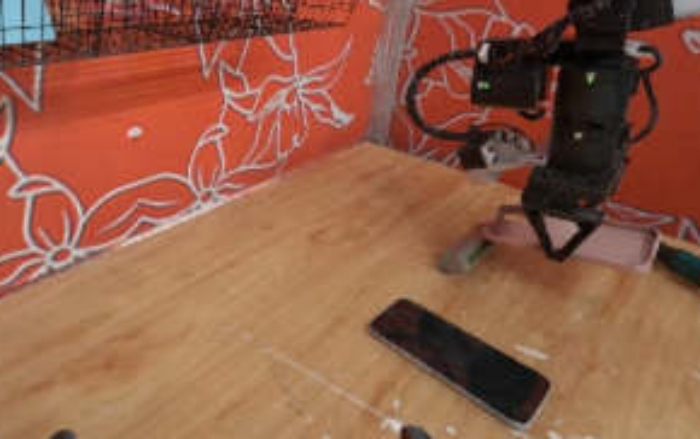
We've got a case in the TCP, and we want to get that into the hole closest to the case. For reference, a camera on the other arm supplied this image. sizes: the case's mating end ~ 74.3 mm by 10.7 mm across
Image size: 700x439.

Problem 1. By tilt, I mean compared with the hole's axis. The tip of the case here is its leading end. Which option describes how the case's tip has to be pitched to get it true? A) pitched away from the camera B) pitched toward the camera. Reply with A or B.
A
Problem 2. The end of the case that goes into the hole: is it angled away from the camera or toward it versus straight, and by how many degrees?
Toward the camera, 5°
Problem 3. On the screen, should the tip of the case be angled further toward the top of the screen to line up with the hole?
No
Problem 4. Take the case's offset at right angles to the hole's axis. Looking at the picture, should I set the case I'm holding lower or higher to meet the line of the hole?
lower
